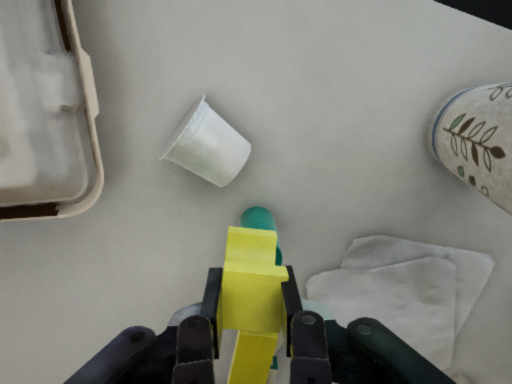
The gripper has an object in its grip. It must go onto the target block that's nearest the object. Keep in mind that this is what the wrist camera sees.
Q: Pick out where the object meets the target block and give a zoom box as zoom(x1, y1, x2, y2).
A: zoom(140, 180, 340, 380)
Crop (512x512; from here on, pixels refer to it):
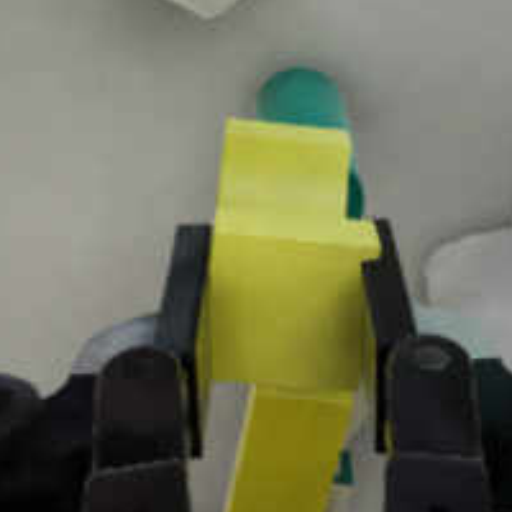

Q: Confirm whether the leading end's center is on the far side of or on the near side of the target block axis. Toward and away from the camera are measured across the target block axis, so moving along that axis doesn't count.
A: Near side

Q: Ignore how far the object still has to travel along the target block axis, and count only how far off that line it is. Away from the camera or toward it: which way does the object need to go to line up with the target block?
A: away

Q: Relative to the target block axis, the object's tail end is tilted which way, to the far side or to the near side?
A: Near side

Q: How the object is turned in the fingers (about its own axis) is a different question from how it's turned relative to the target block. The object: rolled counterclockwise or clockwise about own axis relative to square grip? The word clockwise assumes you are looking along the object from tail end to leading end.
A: Clockwise

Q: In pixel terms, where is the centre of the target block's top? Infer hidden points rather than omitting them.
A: (307, 205)

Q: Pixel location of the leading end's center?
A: (280, 180)

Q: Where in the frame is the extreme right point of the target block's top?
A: (365, 202)

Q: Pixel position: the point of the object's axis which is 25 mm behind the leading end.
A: (283, 225)

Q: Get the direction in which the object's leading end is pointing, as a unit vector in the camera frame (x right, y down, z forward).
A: [-0.04, -0.22, 0.97]

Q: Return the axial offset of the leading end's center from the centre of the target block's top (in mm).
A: 2.0

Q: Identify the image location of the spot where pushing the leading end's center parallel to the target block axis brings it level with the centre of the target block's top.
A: (280, 176)

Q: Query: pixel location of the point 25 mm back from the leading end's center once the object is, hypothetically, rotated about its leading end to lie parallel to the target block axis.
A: (281, 235)
